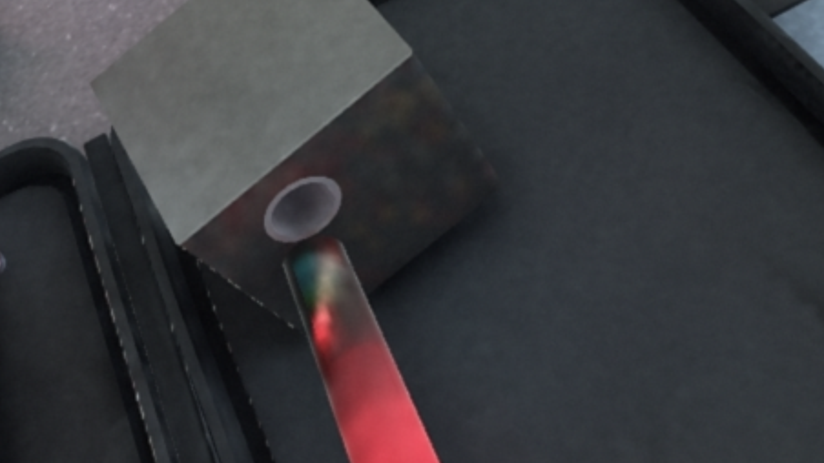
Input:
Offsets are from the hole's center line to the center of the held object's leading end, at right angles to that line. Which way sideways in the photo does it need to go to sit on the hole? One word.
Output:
right
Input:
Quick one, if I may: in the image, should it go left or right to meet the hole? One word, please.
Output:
right
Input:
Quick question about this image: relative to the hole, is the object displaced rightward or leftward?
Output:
It's displaced leftward.
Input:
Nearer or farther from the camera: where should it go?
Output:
farther
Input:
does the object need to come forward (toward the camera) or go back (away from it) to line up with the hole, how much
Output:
back, 1.7 mm
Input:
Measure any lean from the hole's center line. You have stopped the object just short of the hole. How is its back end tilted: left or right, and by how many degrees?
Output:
Left, 9°
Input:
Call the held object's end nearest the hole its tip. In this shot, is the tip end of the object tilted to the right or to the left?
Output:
It's tilted to the right.
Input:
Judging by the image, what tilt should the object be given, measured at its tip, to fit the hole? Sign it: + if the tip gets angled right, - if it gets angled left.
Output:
-9°
